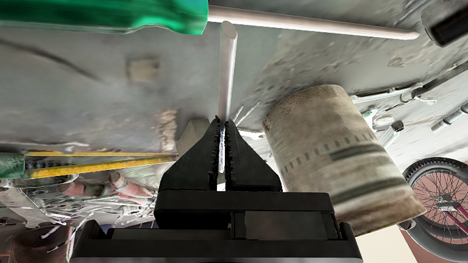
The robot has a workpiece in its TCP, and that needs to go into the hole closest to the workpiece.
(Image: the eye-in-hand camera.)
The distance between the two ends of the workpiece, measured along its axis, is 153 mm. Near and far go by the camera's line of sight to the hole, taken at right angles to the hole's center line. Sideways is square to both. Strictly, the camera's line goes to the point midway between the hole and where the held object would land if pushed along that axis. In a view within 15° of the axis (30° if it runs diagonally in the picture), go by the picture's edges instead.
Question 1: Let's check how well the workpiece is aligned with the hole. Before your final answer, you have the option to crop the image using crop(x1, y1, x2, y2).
crop(180, 110, 280, 210)
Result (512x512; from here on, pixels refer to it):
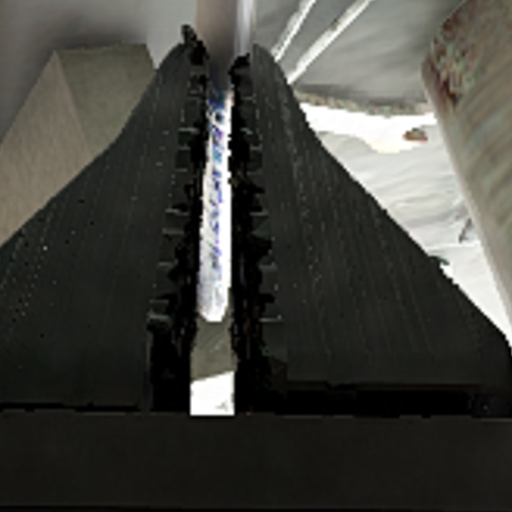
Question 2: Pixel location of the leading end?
[206, 290]
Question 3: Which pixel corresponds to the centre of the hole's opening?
[198, 306]
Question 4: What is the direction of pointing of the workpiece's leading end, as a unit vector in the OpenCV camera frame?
[-0.07, 0.51, 0.86]
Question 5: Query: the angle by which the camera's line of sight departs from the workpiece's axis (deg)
23 deg
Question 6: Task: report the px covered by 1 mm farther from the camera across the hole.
4.4
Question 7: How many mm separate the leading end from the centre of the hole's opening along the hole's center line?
8.0 mm
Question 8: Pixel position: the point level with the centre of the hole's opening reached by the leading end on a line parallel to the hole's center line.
[190, 307]
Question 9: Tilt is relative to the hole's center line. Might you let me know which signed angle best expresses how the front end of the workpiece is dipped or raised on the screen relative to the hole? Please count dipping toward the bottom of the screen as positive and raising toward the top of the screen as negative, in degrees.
+15°
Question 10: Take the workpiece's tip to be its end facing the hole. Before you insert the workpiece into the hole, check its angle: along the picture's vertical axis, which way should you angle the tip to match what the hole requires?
Up
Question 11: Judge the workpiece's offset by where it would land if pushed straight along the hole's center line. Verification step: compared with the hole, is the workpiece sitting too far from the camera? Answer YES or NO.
NO
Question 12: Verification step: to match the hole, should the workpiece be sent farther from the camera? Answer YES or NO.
YES
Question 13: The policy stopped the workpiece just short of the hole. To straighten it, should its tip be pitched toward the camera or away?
Its tip should be pitched toward the camera.
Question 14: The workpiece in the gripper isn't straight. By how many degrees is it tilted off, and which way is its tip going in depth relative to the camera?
16°, tip away from the camera
